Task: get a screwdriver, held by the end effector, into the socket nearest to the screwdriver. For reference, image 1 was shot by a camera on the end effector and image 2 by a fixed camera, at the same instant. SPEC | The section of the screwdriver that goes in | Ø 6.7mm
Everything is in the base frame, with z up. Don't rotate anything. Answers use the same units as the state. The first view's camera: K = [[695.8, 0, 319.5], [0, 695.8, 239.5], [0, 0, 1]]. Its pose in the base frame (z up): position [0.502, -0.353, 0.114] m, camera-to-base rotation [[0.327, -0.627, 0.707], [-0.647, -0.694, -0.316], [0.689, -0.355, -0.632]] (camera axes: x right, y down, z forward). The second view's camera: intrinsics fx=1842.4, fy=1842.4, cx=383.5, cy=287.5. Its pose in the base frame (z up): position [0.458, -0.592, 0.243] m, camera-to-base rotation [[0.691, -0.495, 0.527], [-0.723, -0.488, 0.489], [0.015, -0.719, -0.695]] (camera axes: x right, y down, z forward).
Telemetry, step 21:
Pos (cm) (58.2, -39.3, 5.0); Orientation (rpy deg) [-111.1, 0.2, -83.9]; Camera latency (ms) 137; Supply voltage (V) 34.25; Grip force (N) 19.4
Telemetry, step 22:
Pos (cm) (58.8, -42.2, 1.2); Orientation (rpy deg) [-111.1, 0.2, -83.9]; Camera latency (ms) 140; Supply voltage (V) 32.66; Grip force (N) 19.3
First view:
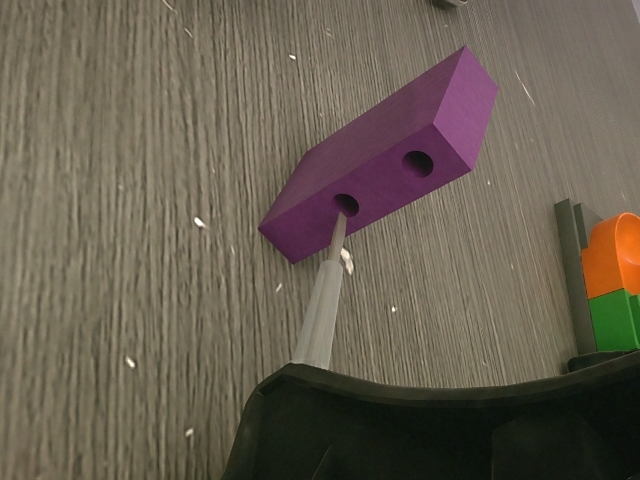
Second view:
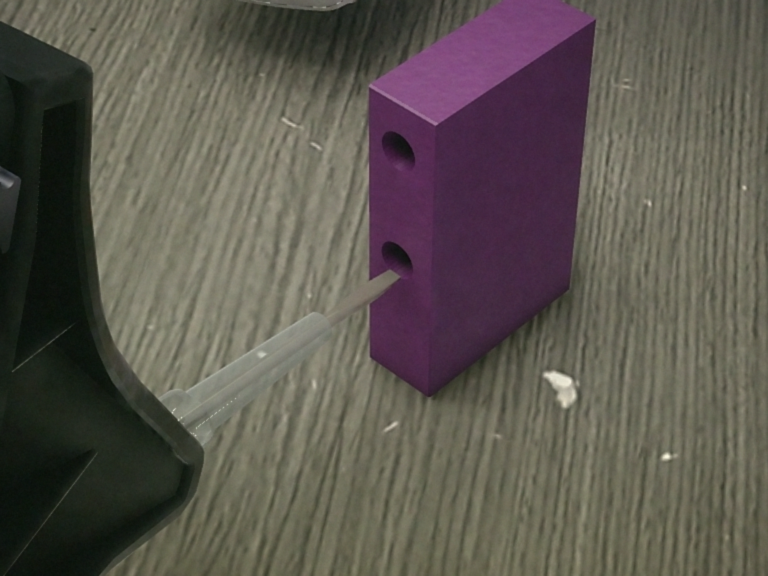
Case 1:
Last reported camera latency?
140 ms
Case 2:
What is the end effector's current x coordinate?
58.8
